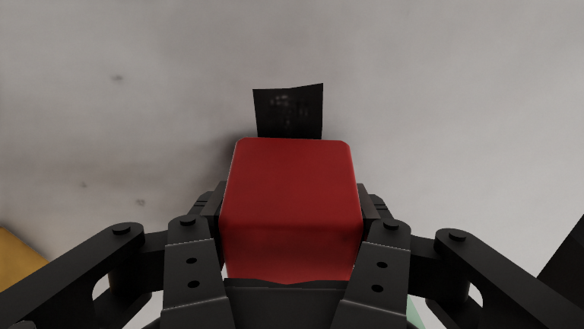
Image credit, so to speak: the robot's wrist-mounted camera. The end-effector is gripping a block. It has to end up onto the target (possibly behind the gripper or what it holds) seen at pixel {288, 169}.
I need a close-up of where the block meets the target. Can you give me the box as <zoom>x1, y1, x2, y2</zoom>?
<zoom>140, 0, 440, 300</zoom>
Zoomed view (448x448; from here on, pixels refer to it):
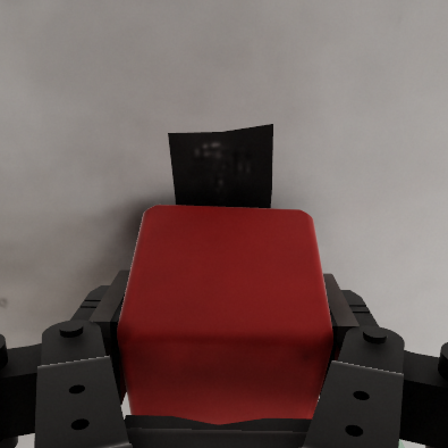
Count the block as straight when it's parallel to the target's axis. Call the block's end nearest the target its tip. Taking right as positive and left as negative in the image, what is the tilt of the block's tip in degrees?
11.6°
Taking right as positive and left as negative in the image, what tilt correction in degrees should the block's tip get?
-11.6°
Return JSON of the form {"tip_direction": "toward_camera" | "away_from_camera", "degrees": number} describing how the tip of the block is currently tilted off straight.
{"tip_direction": "toward_camera", "degrees": 2.5}
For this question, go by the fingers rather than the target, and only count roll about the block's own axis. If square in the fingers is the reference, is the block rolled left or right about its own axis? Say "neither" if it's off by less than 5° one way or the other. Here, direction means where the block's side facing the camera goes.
neither
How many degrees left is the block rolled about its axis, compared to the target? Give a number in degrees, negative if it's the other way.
-0.3
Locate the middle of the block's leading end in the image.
(226, 264)
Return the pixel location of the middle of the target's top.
(222, 252)
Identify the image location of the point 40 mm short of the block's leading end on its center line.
(223, 371)
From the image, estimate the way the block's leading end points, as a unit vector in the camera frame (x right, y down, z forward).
[0.02, -0.66, 0.75]
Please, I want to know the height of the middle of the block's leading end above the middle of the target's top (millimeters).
6.7 mm
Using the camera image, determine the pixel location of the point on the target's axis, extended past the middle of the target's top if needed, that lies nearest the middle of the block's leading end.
(225, 265)
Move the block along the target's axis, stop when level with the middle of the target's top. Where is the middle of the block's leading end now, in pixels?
(222, 251)
